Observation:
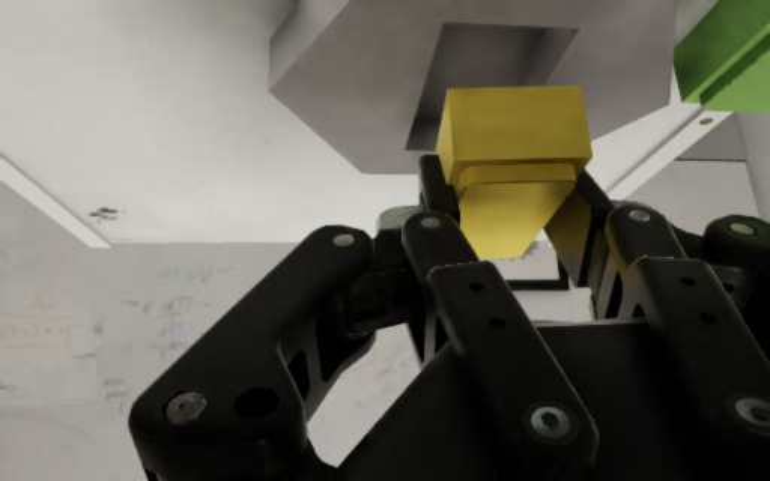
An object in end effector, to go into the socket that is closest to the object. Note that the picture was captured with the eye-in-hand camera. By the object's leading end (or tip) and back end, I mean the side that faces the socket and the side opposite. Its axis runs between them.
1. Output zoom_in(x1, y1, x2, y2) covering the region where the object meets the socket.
zoom_in(350, 0, 700, 350)
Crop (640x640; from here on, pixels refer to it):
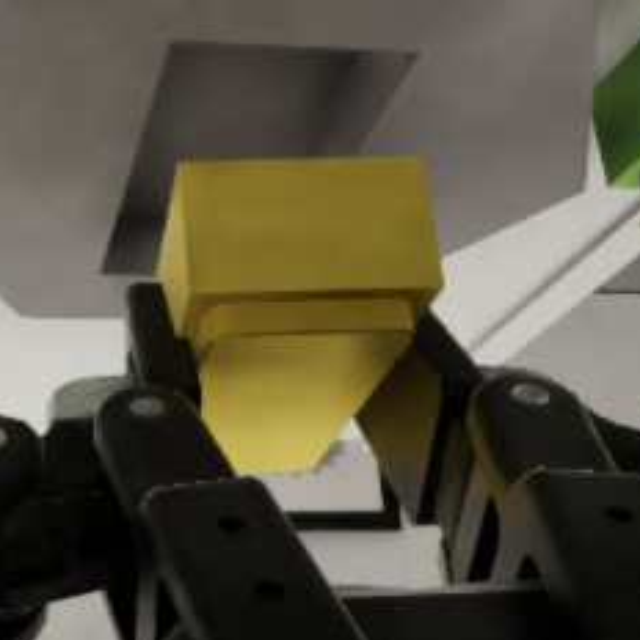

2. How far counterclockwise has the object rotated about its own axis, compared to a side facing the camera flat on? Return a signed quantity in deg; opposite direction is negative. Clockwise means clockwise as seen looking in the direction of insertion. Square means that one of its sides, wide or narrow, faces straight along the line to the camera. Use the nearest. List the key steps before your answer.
Across its leading end, its midline runs from (155, 279) to (355, 274)
Square to the camera, that would run from (155, 289) to (358, 262)
So it's rolled about 13° clockwise
Answer: -13

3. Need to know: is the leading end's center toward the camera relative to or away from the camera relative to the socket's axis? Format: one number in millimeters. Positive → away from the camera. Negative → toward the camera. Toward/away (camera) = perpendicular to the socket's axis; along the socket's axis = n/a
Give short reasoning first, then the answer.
Leading end at (255, 276), socket at (232, 182)
Gap along the axis ≈ 21.1 mm
Pushed straight in, it lands at (243, 162)
Its miss has a component of 17.9 px toward the camera
Scale that way ≈ 3.26 px/mm
Offset = 17.9 / 3.26 = 5.5 mm
Answer: -5.5

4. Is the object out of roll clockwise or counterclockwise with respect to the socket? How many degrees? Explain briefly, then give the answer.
Across its leading end, its midline runs from (155, 279) to (355, 274)
Matched to the socket, that would run from (156, 274) to (351, 278)
So it's rolled about 6° counterclockwise
Answer: Counterclockwise, 6°

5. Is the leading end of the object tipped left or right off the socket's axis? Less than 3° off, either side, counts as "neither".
neither

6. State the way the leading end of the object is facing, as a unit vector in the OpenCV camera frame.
[-0.03, -0.94, 0.33]
